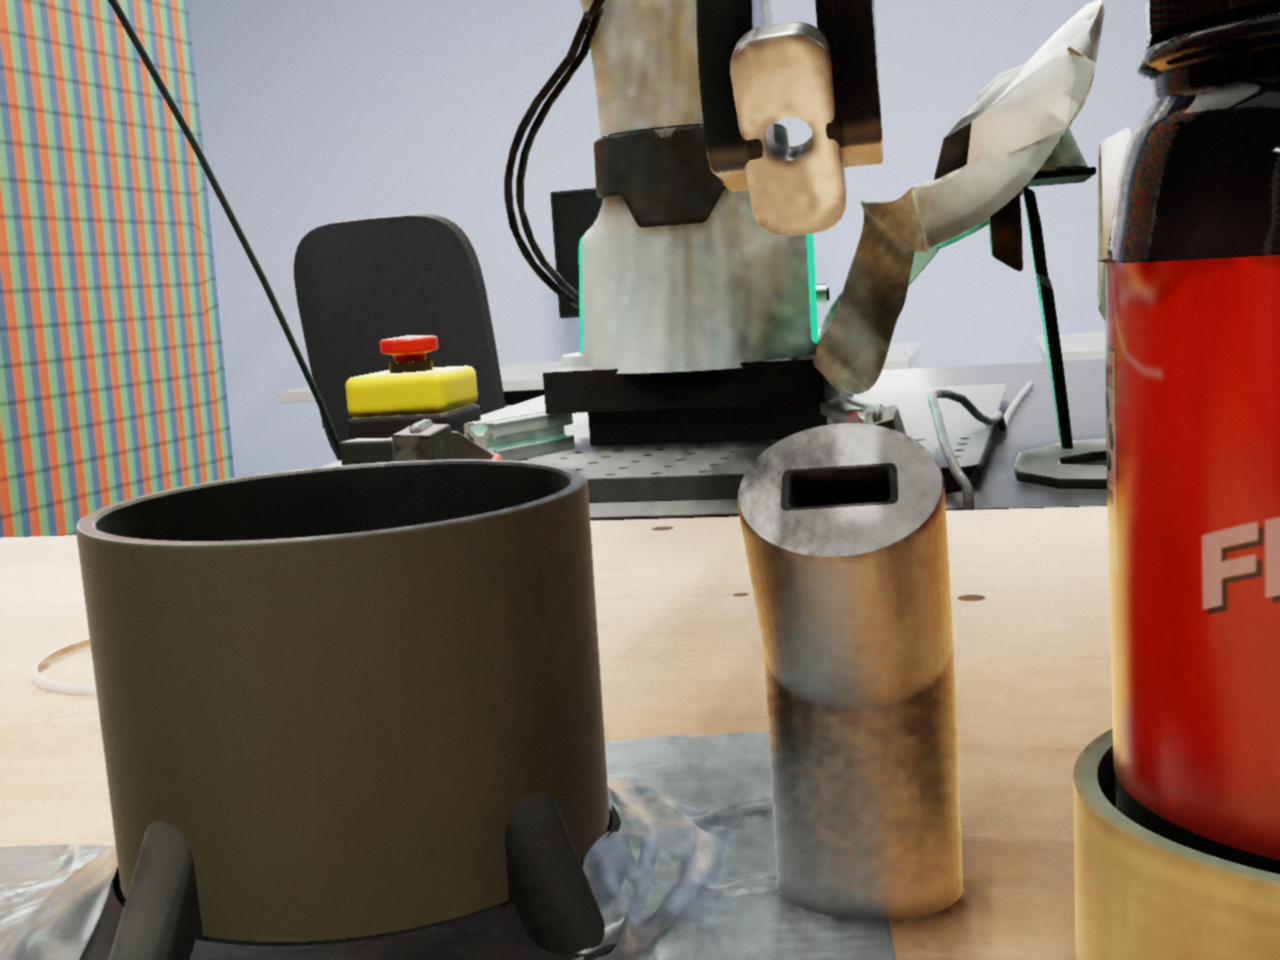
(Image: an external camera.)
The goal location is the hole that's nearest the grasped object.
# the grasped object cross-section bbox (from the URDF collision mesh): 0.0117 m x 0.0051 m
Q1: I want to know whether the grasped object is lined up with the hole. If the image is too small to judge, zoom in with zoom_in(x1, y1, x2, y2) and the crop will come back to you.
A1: zoom_in(440, 0, 1110, 670)
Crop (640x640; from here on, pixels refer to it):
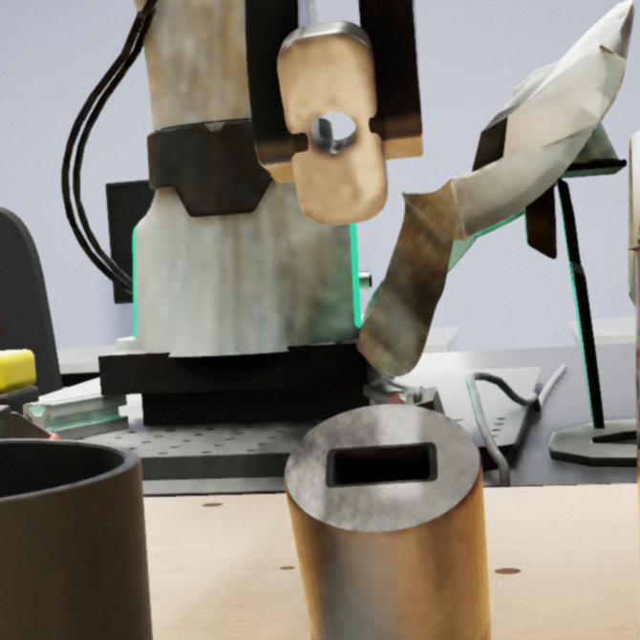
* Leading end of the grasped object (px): [347, 217]
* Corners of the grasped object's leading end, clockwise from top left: [311, 213], [385, 204], [384, 221], [308, 230]
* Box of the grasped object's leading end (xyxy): [308, 204, 385, 230]
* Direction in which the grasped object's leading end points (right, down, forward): [0.19, 0.82, 0.54]
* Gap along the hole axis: 39.9 mm
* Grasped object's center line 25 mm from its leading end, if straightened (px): [325, 38]
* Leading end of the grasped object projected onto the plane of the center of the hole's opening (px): [375, 446]
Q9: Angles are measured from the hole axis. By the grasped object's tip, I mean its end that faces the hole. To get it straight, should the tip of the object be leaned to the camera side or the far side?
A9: Lean it 6° to the far side.
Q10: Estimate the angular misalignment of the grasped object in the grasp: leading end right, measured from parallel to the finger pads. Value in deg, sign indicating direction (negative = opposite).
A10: 0
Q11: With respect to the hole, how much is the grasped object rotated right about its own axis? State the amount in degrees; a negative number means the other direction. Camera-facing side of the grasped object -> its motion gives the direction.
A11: -1
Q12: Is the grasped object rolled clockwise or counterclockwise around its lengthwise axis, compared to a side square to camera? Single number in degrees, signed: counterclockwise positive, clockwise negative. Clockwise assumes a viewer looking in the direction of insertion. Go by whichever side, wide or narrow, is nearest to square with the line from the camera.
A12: -6
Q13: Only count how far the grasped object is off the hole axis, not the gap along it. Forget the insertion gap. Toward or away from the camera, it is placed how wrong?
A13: Too far away from the camera
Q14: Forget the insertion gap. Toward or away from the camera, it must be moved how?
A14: Toward the camera
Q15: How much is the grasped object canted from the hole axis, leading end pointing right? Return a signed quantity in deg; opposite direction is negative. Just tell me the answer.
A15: 1
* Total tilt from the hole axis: 6 degrees
